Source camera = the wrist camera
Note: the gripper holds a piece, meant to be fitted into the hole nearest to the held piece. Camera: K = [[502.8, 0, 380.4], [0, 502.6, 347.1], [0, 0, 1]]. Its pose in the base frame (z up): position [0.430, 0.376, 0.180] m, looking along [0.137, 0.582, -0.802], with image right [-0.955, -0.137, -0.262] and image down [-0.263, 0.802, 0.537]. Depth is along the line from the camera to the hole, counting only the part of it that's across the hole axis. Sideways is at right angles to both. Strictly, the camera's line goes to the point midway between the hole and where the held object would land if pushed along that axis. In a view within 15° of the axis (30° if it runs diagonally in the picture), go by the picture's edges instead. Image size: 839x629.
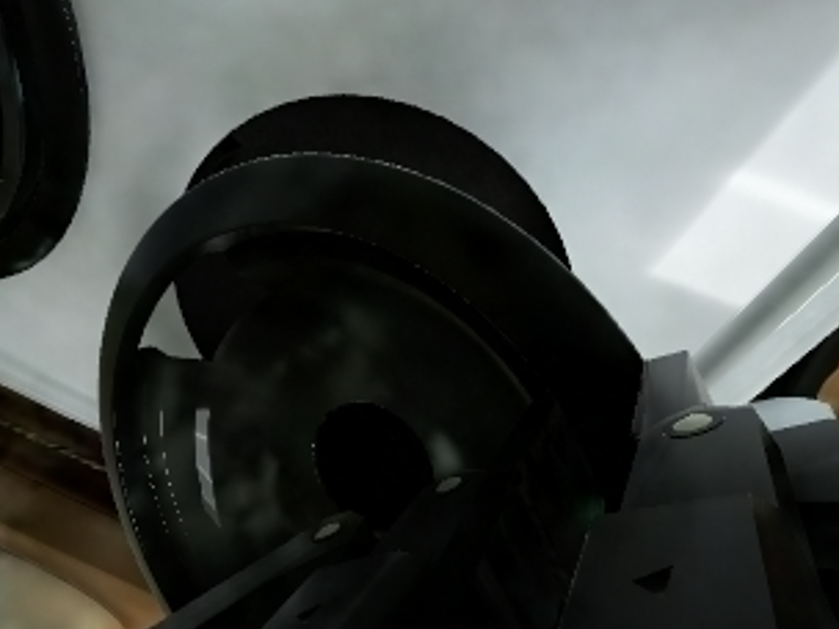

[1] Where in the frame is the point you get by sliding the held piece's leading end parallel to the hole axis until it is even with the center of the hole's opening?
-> (413, 361)
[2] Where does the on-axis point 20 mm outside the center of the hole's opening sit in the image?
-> (343, 344)
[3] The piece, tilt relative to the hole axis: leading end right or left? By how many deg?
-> Right, 20.9 degrees
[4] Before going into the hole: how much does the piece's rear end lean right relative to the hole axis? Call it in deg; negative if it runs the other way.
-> -20.9
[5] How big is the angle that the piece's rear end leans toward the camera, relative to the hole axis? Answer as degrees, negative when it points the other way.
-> +10.2
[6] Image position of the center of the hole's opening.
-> (358, 320)
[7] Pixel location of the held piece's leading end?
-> (372, 467)
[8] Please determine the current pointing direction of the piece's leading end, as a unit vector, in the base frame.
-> [-0.31, 0.24, -0.92]
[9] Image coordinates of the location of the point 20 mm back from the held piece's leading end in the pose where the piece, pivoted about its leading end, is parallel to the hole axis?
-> (355, 514)
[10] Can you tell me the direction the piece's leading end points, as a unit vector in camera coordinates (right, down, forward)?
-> [0.51, -0.22, 0.83]
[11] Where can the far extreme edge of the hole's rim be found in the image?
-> (305, 444)
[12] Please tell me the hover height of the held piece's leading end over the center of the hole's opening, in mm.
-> 64.8 mm
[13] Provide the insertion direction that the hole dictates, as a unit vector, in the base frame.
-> [0.00, 0.00, -1.00]
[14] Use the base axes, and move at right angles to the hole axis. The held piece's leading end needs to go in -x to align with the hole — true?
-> No
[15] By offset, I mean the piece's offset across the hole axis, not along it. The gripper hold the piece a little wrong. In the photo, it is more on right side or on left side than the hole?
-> Right side
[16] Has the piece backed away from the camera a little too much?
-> Yes
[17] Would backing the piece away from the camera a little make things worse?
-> Yes
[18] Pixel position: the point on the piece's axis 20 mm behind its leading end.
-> (339, 494)
